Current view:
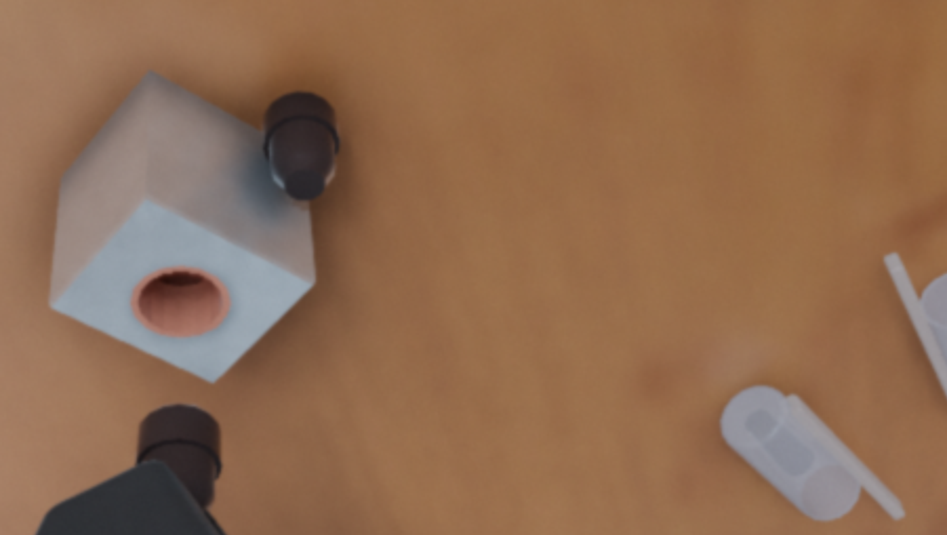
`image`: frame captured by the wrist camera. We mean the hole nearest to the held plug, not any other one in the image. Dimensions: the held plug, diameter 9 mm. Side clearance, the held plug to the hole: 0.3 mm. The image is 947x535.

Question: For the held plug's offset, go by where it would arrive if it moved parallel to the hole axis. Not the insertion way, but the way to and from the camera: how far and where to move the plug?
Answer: 3 mm closer to the camera

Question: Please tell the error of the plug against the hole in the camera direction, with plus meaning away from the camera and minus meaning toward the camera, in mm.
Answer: +3 mm

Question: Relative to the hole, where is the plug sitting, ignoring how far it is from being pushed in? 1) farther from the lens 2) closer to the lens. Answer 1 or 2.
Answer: 1
